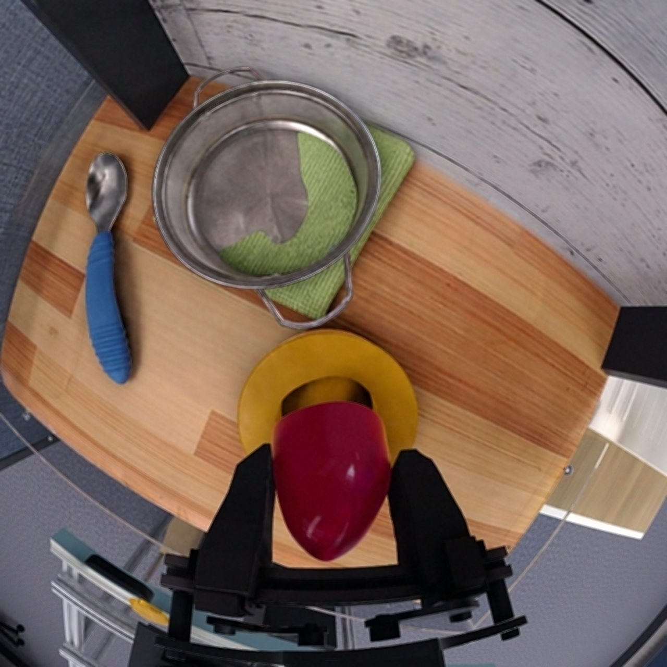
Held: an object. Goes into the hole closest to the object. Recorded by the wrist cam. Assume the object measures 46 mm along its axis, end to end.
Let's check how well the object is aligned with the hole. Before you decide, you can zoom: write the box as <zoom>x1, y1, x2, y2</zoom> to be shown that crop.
<zoom>190, 300, 500, 610</zoom>
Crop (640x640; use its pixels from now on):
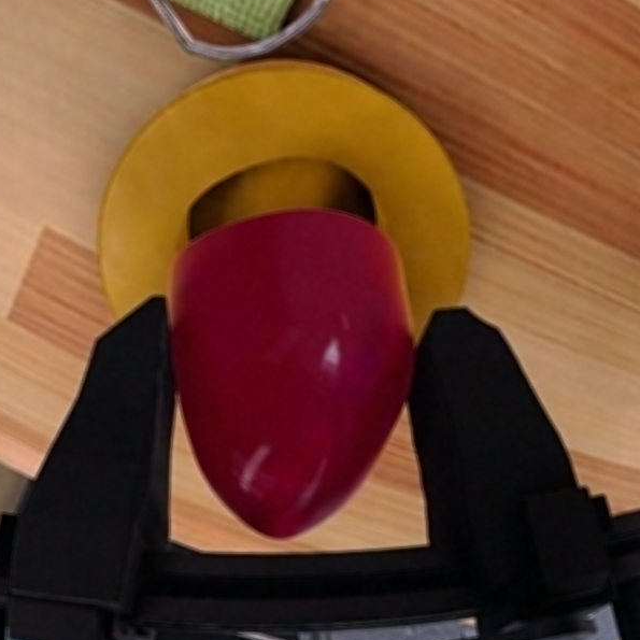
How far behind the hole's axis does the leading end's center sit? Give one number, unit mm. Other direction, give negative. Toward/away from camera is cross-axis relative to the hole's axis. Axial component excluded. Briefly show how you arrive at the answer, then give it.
Leading end at [287, 283], hole at [284, 258]
Gap along the axis ≈ 13.7 mm
Pushed straight in, it lands at [285, 259]
Its miss has a component of 1.5 px away from the viewer
Scale that way ≈ 4.68 px/mm
Offset = 1.5 / 4.68 = 0.3 mm
Answer: +0.3
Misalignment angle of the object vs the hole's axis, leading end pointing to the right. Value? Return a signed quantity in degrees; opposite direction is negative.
0
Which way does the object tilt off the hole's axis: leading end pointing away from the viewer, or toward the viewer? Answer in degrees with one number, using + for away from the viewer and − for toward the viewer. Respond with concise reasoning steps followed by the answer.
If it were straight, the object would be seen about 21° from end-on
It's seen about 53° from end-on
Its back end leans 53 - 21 = 32° away from the viewer, so its leading end points toward the viewer
Answer: -32
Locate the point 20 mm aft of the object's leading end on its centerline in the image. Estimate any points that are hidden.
[292, 379]
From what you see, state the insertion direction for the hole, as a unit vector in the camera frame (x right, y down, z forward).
[-0.03, -0.05, 1.00]
